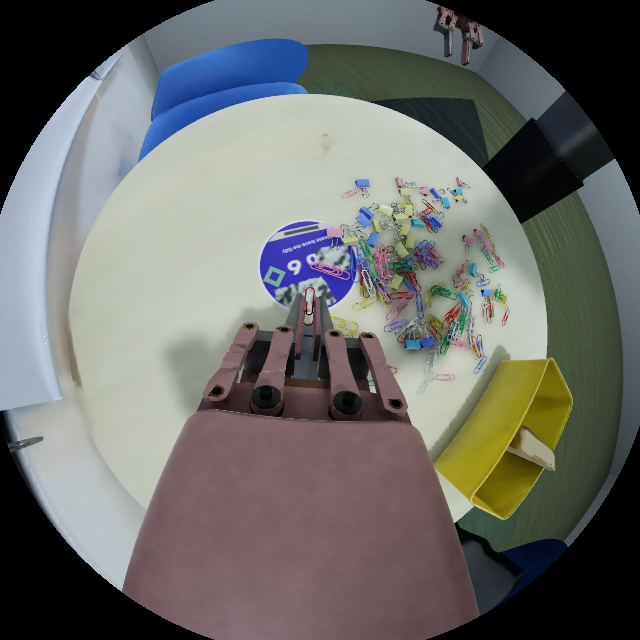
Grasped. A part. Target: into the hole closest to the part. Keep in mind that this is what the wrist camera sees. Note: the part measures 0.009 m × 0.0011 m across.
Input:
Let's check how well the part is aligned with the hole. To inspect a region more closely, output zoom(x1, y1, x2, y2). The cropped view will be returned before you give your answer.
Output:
zoom(250, 270, 350, 370)
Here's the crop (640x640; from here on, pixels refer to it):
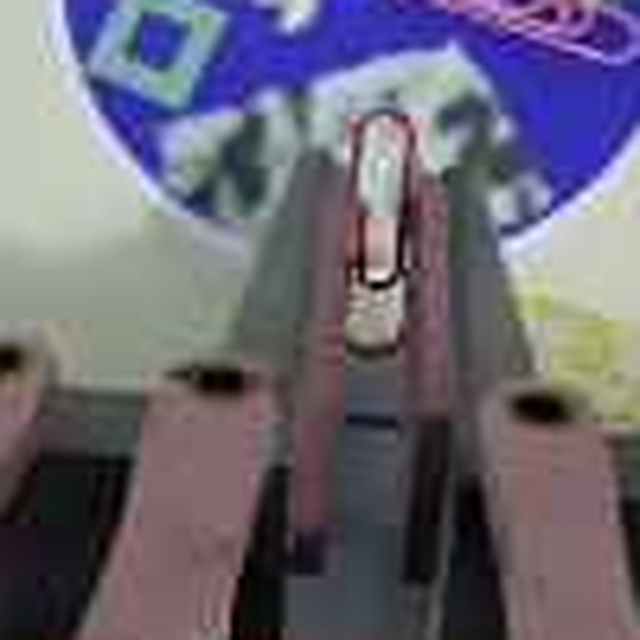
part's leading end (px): [370, 357]
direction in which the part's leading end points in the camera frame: [-0.10, 0.89, 0.45]
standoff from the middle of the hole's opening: 10.5 mm
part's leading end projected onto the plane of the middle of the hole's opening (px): [364, 427]

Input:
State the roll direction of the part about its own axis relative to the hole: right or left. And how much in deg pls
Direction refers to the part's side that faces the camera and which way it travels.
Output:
Can't tell exactly from this view: probably between 12.0° left and 30.0° right. I'd look again from closer, or from another side.

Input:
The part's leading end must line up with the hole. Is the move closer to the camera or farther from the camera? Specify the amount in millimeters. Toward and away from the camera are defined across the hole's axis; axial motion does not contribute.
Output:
1.7 mm farther

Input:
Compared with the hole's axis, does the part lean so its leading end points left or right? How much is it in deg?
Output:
0.5° right

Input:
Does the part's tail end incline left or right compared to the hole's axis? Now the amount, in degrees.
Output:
0.5° left
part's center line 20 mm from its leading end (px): [384, 213]
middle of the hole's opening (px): [385, 422]

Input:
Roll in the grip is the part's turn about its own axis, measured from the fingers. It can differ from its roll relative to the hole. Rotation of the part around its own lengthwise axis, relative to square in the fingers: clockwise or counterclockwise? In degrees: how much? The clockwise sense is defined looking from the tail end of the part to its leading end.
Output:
Hard to tell from this view: probably between 2.0° clockwise and 40.0° counterclockwise. I'd look again from closer, or from another side.

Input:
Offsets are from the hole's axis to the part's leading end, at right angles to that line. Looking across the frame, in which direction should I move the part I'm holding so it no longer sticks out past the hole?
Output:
To the right.

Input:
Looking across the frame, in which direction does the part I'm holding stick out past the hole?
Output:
To the left.
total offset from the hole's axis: 3.2 mm
